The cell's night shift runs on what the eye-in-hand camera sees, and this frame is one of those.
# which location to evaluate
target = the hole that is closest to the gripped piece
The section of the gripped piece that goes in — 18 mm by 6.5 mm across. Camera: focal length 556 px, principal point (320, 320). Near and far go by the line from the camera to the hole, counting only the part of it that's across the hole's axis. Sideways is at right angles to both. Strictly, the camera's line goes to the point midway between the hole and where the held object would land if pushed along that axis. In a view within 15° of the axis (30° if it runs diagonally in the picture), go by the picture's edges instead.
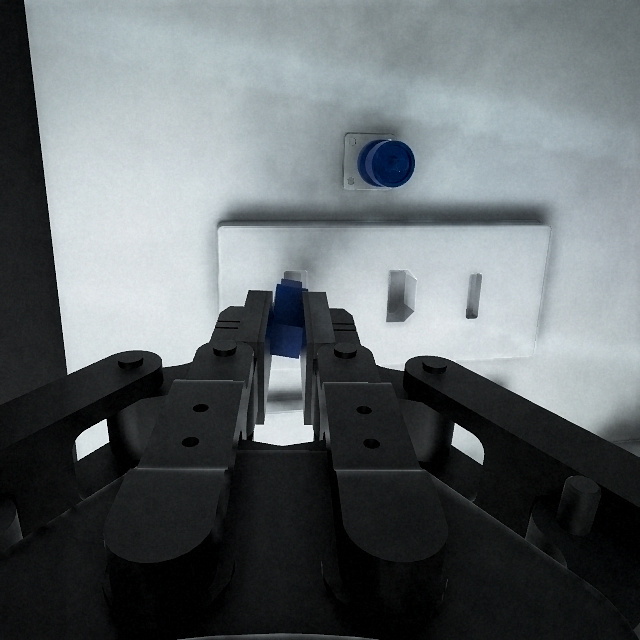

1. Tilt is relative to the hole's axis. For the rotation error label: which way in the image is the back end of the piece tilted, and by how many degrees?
Left, 10.5°
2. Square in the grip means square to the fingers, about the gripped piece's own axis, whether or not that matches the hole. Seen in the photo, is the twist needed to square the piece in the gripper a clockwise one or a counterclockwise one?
It's a counterclockwise twist.
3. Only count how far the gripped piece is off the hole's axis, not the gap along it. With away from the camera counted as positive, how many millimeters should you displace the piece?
2 mm
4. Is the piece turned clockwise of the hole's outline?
Yes.
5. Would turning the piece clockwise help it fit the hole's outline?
No.
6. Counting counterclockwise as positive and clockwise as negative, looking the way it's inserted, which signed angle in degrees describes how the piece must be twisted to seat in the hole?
9.1°
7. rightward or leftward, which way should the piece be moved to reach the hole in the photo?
rightward
